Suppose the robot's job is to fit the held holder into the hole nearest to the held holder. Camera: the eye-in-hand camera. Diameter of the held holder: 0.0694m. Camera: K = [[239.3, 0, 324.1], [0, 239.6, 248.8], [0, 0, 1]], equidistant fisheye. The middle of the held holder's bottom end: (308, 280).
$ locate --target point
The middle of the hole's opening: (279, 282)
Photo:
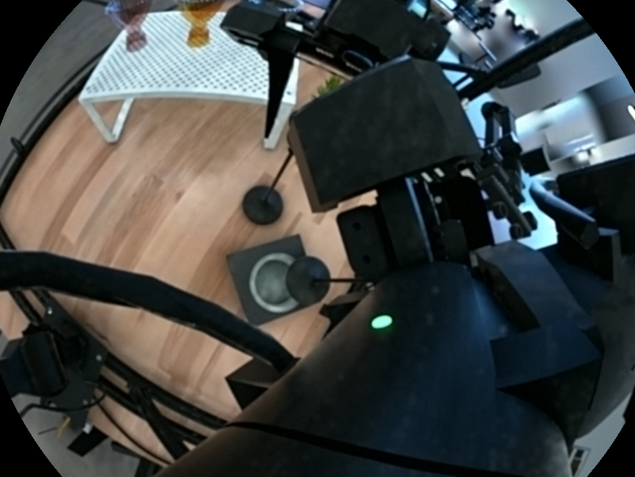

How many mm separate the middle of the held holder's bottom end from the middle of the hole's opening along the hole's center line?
Hard to tell when looking along the axis: probably 8 to 44 mm. A side view would help.
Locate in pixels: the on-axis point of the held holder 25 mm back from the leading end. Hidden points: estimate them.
(315, 280)
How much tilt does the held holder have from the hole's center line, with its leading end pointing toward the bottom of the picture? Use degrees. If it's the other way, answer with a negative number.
0
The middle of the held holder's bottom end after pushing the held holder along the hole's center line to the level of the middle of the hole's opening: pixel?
(304, 280)
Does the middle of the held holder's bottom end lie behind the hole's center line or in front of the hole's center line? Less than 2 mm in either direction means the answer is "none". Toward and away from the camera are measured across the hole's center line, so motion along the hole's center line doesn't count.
Behind
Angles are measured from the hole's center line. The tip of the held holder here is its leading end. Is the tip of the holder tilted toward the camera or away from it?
toward
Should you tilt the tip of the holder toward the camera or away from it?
away
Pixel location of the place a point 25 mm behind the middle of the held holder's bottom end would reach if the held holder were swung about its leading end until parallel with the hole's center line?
(314, 280)
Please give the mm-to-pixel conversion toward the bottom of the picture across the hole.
0.7
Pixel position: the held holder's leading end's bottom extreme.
(307, 304)
